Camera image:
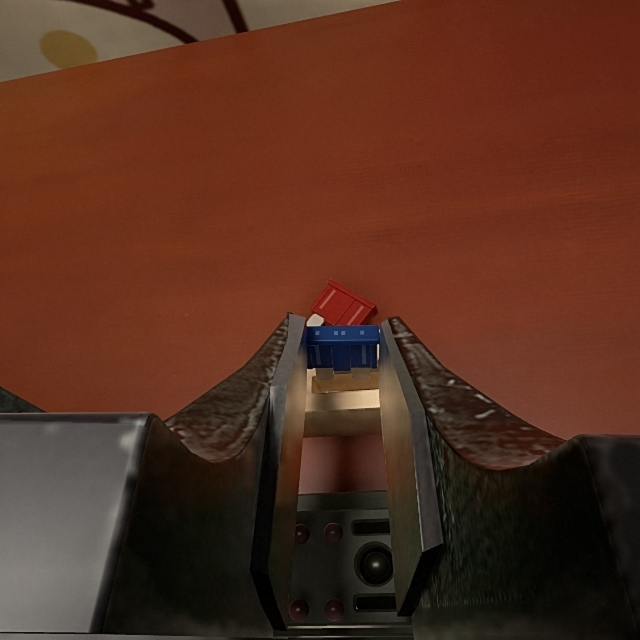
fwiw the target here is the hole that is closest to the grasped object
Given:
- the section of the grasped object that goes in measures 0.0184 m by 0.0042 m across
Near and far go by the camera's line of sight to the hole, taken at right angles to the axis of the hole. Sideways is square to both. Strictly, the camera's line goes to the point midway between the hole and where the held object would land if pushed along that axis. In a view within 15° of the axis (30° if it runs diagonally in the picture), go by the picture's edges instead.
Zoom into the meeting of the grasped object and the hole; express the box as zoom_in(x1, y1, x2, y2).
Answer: zoom_in(270, 280, 410, 420)
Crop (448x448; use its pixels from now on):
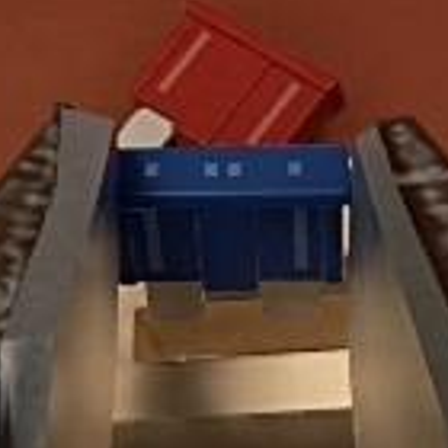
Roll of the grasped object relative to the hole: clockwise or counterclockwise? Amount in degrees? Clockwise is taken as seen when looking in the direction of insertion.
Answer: 0.4° counterclockwise
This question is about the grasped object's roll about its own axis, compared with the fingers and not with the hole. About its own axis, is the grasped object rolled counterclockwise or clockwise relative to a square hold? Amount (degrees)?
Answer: 1.2° clockwise
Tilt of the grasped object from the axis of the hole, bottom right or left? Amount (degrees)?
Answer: 11.5° left
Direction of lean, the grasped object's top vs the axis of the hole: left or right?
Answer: Right
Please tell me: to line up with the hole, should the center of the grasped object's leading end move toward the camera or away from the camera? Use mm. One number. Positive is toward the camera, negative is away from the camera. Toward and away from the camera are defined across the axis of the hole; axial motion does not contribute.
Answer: +0.2
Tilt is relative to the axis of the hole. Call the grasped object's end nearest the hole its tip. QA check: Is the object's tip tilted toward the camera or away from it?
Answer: The tip is tilted 8.4° toward the camera.
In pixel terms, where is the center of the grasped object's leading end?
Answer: (234, 317)
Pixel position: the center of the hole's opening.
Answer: (243, 328)
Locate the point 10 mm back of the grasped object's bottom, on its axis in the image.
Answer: (229, 245)
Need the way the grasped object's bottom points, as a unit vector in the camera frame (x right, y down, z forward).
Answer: [0.07, 0.65, 0.76]
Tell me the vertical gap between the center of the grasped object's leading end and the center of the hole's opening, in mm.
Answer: 2.3
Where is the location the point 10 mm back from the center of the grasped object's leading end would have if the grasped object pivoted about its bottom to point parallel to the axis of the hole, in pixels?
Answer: (212, 269)
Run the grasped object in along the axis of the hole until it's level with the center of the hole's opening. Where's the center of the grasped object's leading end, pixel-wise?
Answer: (239, 328)
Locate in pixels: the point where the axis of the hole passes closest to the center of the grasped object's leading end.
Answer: (239, 317)
